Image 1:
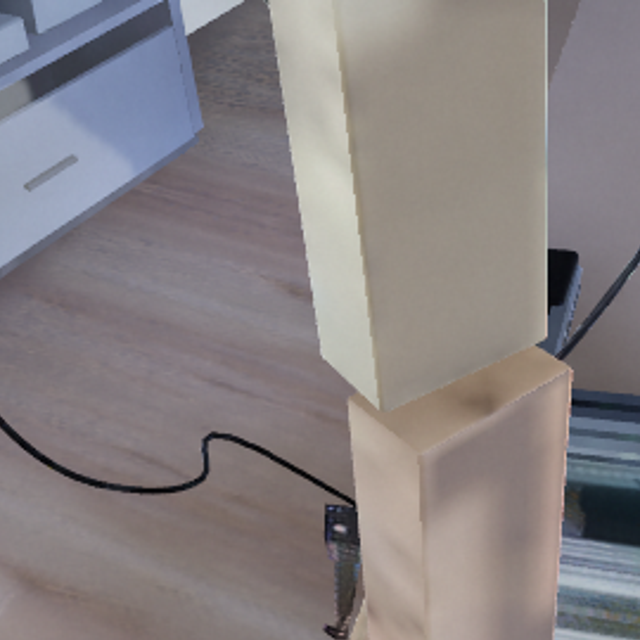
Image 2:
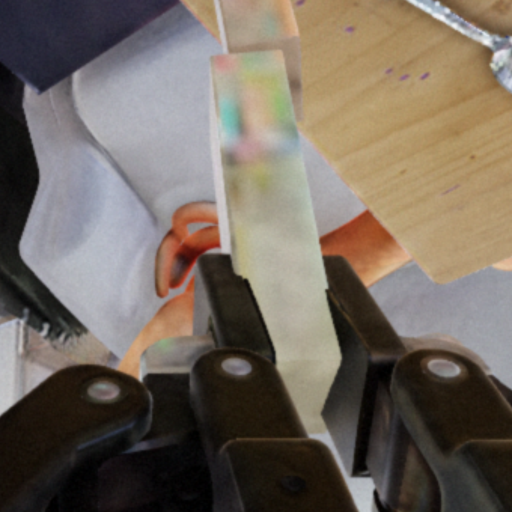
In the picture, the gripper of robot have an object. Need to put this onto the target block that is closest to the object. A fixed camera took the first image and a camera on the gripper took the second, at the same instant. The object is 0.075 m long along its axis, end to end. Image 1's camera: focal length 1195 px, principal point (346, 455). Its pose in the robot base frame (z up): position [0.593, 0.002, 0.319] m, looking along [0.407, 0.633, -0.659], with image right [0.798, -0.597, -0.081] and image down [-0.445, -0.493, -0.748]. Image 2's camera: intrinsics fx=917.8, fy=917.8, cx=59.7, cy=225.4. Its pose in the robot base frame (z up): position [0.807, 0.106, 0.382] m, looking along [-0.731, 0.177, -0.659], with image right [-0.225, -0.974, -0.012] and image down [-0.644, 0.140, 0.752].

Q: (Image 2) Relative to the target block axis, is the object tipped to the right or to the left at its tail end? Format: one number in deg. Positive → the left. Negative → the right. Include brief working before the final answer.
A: Leading end at (244, 96)
50 mm back along its center line: (272, 278)
If it were straight, that would be at (277, 276)
The difference has a component of 5.2 px to the left
At about 5.6 px/mm, that's 5.2 / 5.6 = 0.9 mm
Its tail end leans asin(0.9 / 50) = 1° that way, so its leading end points to the right
Final answer: +1

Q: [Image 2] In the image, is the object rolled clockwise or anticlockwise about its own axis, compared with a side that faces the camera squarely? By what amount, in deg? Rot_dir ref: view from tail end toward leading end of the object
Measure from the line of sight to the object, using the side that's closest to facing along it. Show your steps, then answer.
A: Across its leading end, its midline runs from (209, 98) to (279, 93)
Square to the camera, that would run from (209, 102) to (278, 89)
So it's rolled about 8° clockwise
Final answer: 8° clockwise

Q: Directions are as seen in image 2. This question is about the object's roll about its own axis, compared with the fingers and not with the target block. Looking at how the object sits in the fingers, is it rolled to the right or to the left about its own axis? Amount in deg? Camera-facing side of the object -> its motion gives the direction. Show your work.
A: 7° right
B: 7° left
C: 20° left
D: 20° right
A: Across its leading end, its midline runs from (209, 98) to (279, 93)
Square in the fingers, that would run from (209, 95) to (278, 96)
So it's rolled about 7° to the left
Final answer: B

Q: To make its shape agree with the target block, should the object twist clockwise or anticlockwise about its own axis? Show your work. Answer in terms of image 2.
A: Across its leading end, its midline runs from (209, 98) to (279, 93)
Matched to the target block, that would run from (209, 101) to (279, 90)
So it's rolled about 6° clockwise
Final answer: anticlockwise

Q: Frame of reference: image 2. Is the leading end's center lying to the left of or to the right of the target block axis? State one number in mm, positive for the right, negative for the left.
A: -5.2

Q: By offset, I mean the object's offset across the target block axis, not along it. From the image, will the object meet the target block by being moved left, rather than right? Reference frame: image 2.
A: No
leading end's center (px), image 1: (434, 349)
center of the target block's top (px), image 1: (460, 381)
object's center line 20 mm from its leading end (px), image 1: (425, 209)
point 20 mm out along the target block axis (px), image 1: (456, 243)
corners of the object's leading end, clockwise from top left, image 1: (320, 358), (479, 289), (548, 340), (382, 416)
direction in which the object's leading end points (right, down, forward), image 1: [0.10, 0.75, 0.65]
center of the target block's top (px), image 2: (267, 86)
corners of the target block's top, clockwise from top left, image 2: (226, 47), (300, 34), (304, 122), (237, 133)
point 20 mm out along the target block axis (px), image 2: (280, 150)
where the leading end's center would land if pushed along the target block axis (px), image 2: (243, 89)
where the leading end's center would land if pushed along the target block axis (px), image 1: (434, 362)

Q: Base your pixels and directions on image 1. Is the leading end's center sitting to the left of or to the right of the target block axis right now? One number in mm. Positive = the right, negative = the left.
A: -3.1

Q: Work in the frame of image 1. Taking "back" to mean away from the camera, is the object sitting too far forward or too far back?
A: too far back

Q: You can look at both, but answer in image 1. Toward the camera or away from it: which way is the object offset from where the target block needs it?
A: Away
